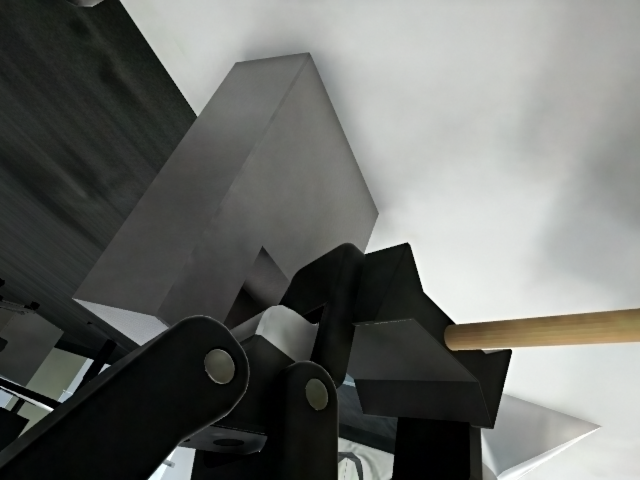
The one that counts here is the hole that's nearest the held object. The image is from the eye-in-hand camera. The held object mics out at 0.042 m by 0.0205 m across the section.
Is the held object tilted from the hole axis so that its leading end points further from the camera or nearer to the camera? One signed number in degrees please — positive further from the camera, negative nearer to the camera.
26

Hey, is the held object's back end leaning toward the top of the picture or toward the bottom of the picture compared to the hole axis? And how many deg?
10 deg up

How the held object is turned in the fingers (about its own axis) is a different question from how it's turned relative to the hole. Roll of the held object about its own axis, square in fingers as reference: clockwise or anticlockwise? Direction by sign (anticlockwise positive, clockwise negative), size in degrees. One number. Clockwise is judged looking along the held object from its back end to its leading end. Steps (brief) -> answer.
Across its leading end, its midline runs from [314, 377] to [343, 316]
Square in the fingers, that would run from [315, 377] to [343, 316]
So it's rolled about 1° clockwise
Answer: -1

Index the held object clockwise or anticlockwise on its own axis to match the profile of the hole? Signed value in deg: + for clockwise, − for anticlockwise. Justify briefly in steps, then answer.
Across its leading end, its midline runs from [314, 377] to [343, 316]
Matched to the hole, that would run from [317, 378] to [341, 314]
So it's rolled about 6° clockwise
Answer: -6

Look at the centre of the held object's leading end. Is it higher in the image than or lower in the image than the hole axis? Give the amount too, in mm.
2.6 mm lower

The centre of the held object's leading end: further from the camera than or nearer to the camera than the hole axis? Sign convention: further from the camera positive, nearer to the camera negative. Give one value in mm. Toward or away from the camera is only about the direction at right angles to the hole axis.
5.8

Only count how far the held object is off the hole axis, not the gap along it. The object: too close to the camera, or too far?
Too far

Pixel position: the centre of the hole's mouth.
[280, 326]

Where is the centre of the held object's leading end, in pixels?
[329, 345]

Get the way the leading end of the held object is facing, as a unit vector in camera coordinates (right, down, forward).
[-0.60, 0.21, 0.77]

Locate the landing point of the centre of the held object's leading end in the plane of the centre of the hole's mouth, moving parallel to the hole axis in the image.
[288, 337]
